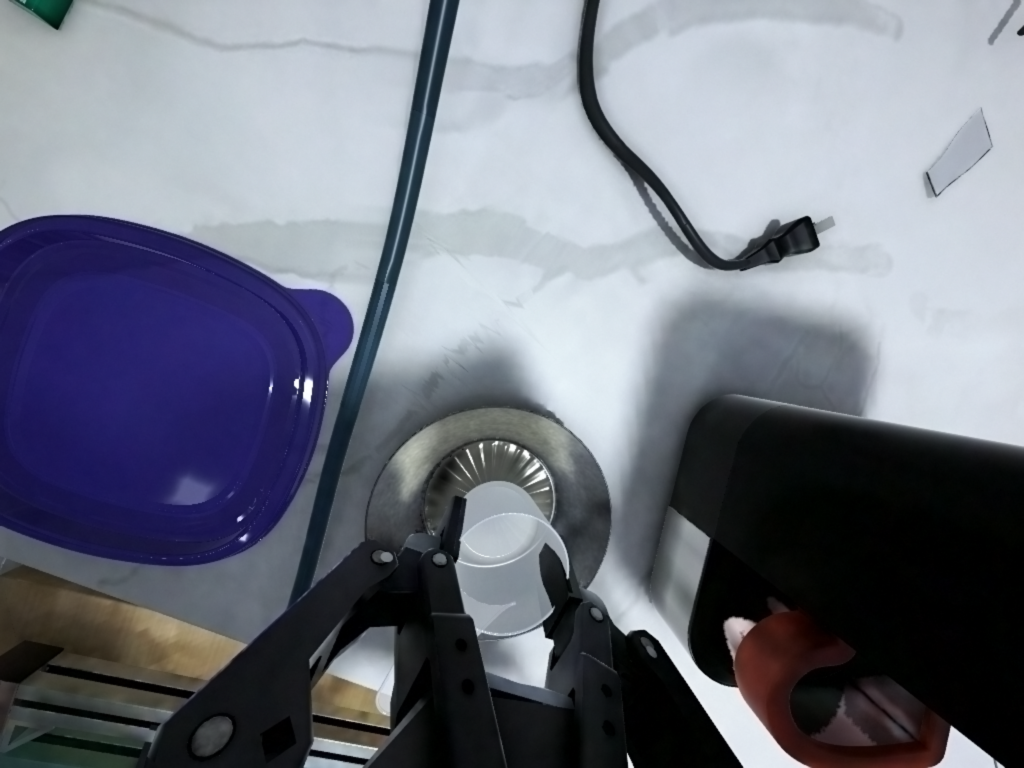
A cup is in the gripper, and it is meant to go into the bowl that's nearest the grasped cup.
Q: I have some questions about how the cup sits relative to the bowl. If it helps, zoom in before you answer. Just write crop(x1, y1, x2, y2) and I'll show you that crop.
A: crop(280, 280, 720, 720)
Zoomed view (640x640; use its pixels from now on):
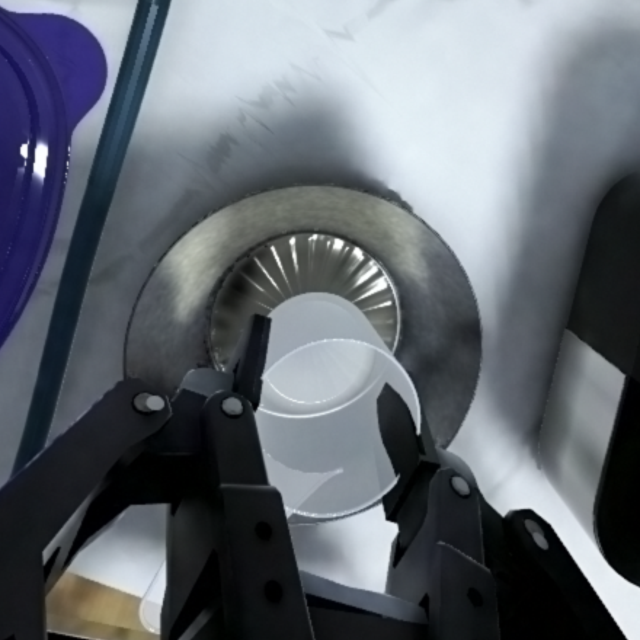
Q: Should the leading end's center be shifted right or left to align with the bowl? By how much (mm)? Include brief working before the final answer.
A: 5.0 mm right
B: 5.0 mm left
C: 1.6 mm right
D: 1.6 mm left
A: Leading end at (313, 350), bowl at (310, 360)
Gap along the axis ≈ 4.5 mm
Pushed straight in, it lands at (313, 344)
Its miss has a component of 4.5 px right
Scale that way ≈ 2.73 px/mm
Offset = 4.5 / 2.73 = 1.6 mm
So: D
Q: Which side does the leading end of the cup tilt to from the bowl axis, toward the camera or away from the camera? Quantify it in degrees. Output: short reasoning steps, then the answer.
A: If it were straight, the cup would be seen about 28° from end-on
It's seen about 24° from end-on
Its tail end leans 28 - 24 = 4° toward the camera, so its leading end points away from the camera
So: 4° away
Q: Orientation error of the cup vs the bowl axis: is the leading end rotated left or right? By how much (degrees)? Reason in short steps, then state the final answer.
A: Leading end at (313, 350)
30 mm back along its center line: (324, 393)
If it were straight, that would be at (321, 401)
The difference has a component of 4.2 px right
At about 3.36 px/mm, that's 4.2 / 3.36 = 1.2 mm
Its tail end leans asin(1.2 / 30) = 2° that way, so its leading end points left
So: 2° left
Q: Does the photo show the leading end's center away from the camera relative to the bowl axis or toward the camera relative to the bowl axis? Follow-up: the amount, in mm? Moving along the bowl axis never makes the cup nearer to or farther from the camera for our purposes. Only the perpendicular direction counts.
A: 6.0 mm toward
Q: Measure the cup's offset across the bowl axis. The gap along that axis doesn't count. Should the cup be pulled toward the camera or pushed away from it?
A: pushed
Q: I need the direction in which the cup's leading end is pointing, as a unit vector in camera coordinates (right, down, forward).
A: [-0.15, -0.03, 0.99]
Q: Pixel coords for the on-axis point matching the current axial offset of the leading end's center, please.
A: (311, 367)
